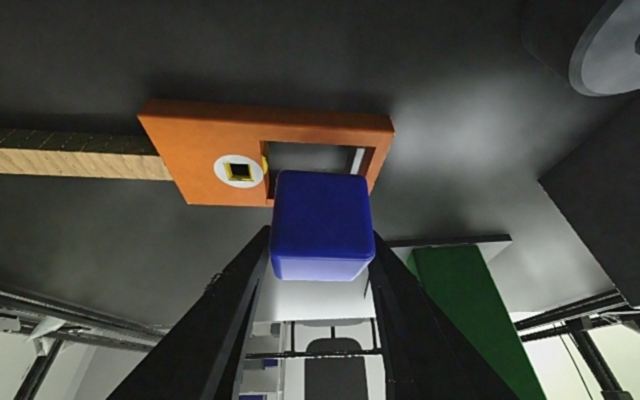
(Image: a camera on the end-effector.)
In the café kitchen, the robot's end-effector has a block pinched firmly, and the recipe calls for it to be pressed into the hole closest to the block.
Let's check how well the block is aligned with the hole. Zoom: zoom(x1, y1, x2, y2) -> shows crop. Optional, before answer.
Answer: zoom(190, 110, 430, 350)
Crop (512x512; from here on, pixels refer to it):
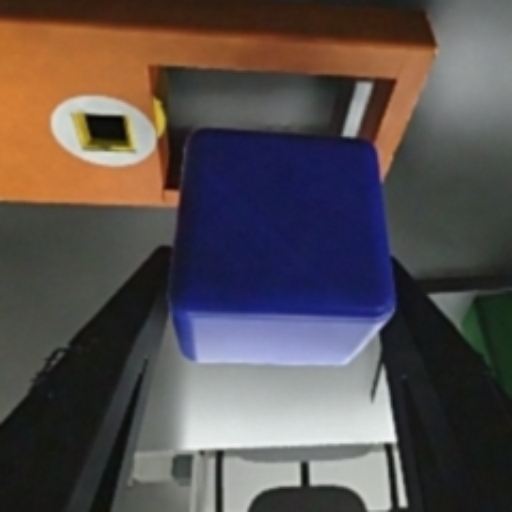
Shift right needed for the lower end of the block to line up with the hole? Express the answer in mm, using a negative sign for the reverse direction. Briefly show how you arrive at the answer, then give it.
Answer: Leading end at (276, 175), hole at (266, 140)
Gap along the axis ≈ 11.4 mm
Pushed straight in, it lands at (275, 140)
Its miss has a component of 9.0 px right
Scale that way ≈ 3.93 px/mm
Offset = 9.0 / 3.93 = 2.3 mm
Answer: -2.3
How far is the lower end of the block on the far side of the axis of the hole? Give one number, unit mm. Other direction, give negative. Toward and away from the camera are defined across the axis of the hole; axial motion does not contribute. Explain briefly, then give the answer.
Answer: Leading end at (276, 175), hole at (266, 140)
Gap along the axis ≈ 11.4 mm
Pushed straight in, it lands at (275, 140)
Its miss has a component of 0.1 px towards the camera
Scale that way ≈ 2.66 px/mm
Offset = 0.1 / 2.66 = 0.0 mm
Answer: 0.0
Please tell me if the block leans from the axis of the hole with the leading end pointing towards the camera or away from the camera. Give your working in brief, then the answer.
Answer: Leading end at (276, 175)
30 mm back along its center line: (275, 294)
If it were straight, that would be at (279, 289)
The difference has a component of 5.9 px away from the camera
At about 2.12 px/mm, that's 5.9 / 2.12 = 2.8 mm
Its tail end leans asin(2.8 / 30) = 5° that way, so its leading end points towards the camera
Answer: towards
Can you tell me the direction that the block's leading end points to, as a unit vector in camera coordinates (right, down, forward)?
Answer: [0.00, -0.85, 0.52]
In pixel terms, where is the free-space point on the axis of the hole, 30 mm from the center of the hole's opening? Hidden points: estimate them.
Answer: (267, 242)
